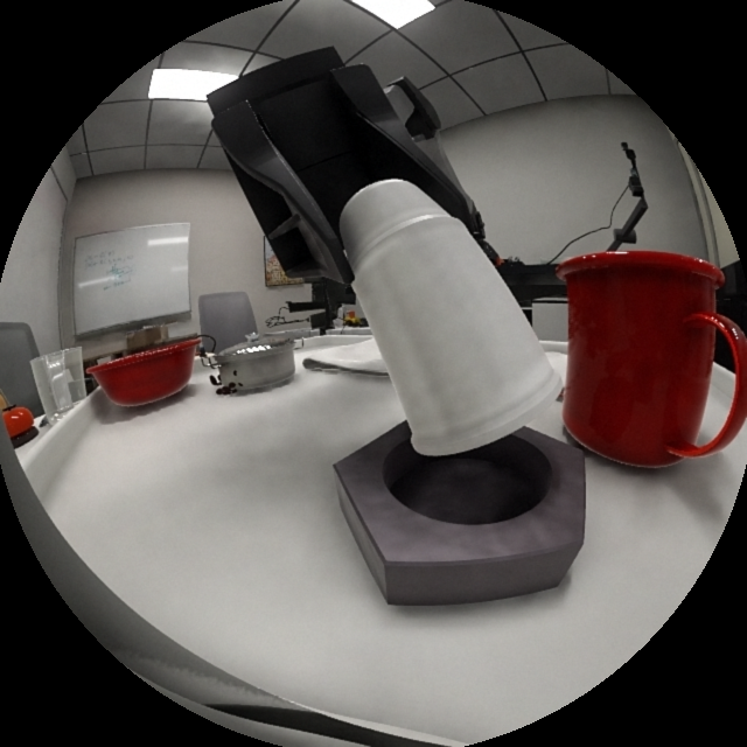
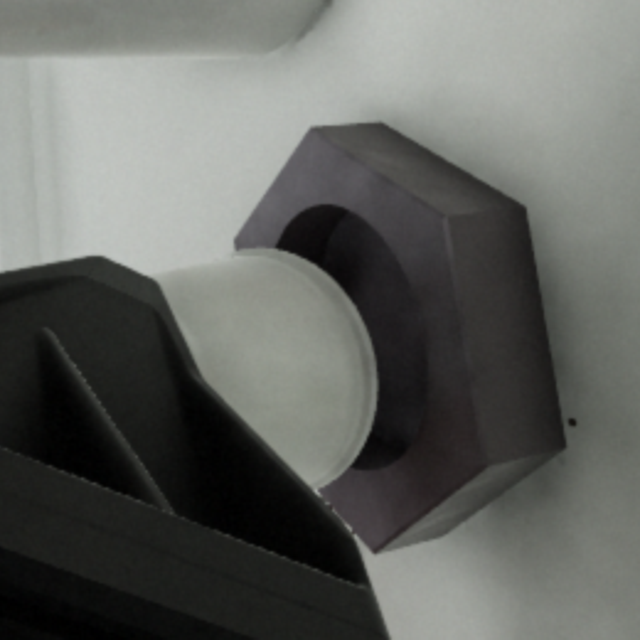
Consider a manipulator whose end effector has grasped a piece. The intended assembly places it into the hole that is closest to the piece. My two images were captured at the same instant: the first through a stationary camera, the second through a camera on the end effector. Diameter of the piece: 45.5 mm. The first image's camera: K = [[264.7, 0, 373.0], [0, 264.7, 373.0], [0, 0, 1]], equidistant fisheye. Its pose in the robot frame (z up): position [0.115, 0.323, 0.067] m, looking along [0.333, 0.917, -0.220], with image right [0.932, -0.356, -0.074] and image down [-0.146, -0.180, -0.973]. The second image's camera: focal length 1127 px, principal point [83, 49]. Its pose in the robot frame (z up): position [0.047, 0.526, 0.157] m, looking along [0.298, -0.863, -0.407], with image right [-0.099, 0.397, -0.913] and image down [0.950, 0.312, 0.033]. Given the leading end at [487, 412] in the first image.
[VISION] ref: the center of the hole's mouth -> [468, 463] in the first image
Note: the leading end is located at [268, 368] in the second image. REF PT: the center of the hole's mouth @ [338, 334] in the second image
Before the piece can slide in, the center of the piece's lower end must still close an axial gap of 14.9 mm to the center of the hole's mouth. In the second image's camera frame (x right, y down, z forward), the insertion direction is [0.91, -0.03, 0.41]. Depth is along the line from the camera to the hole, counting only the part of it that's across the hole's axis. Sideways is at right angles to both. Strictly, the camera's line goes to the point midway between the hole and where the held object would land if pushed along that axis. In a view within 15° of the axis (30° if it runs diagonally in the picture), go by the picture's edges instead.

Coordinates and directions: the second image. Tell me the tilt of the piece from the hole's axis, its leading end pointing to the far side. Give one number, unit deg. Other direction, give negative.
26
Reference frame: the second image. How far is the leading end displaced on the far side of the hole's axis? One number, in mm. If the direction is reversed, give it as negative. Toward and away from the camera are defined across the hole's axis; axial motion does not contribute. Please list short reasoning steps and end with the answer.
The second image: leading end at [268, 368], hole at [338, 334]
The first image: leading end at [487, 412], hole at [468, 463]
Let g be the gap along the axis, d the offset away from the second image's camera, and s the offset downward in the second image
s ≈ 4.0 mm
In the second image it looks 14.3 mm out along the axis: 0.82 g + 0.57 d - 0.01 s = 14.3
In the first image it looks 4.4 mm across the axis (right is positive): 0.98 d + 0.18 s = 4.4
Solving: g = 14.9 mm, d = 3.8 mm
Answer: 3.8
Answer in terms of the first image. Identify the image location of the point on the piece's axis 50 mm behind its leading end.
[408, 256]
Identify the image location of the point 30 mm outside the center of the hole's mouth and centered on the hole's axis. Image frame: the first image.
[473, 361]
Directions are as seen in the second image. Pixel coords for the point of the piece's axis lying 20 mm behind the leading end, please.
[209, 381]
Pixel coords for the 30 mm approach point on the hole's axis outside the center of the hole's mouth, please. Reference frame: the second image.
[205, 356]
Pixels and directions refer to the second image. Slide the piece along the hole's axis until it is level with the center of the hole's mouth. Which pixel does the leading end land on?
[332, 357]
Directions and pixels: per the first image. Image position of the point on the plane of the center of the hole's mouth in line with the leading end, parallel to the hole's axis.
[483, 458]
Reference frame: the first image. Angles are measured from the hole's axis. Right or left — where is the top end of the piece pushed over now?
It is pushed over to the left.
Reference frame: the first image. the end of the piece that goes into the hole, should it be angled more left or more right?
left
